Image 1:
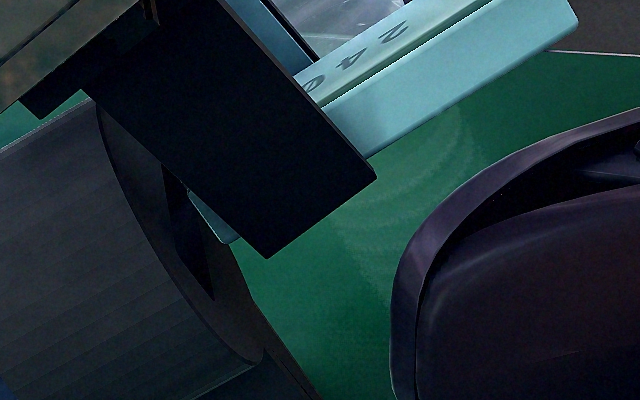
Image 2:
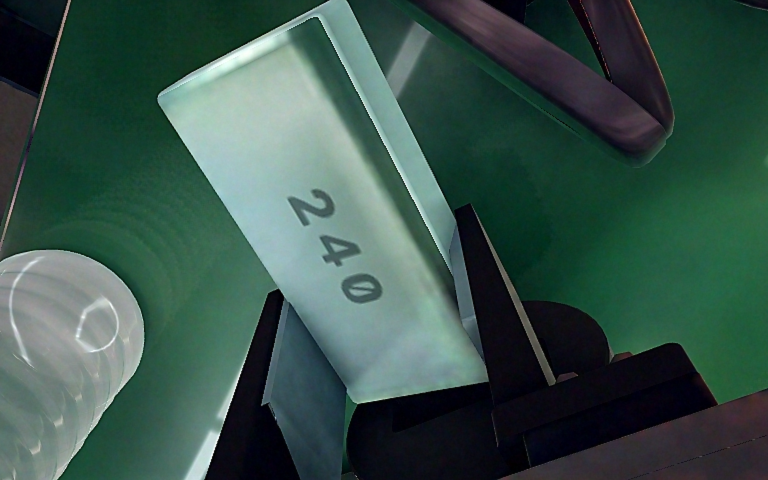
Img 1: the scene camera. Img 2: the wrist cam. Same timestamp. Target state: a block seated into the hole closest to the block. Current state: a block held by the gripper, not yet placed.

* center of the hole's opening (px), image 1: (185, 224)
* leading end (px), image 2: (433, 373)

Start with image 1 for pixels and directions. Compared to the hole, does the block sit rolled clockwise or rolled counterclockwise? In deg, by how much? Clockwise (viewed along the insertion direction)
clockwise, 16 degrees

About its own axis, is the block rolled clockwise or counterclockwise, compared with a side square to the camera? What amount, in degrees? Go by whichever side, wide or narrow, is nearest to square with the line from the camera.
counterclockwise, 14 degrees
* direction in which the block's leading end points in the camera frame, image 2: [0.45, 0.81, 0.38]
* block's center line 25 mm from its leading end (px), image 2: (388, 296)
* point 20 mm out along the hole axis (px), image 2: (434, 323)

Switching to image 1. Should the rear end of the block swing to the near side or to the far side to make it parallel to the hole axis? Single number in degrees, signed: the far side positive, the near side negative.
3
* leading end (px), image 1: (208, 189)
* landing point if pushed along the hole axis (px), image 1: (180, 206)
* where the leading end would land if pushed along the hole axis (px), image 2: (446, 396)

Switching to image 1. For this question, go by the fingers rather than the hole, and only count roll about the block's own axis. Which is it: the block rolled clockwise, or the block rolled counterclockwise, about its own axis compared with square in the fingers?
clockwise
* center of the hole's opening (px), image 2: (468, 384)

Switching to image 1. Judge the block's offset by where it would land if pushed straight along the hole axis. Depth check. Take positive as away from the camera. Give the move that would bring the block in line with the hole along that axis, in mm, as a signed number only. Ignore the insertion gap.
-4.6
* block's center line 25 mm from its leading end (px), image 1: (298, 133)
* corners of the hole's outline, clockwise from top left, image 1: (158, 152), (194, 200), (215, 304), (176, 253)
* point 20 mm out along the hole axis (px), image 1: (260, 182)

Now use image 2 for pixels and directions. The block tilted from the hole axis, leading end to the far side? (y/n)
yes
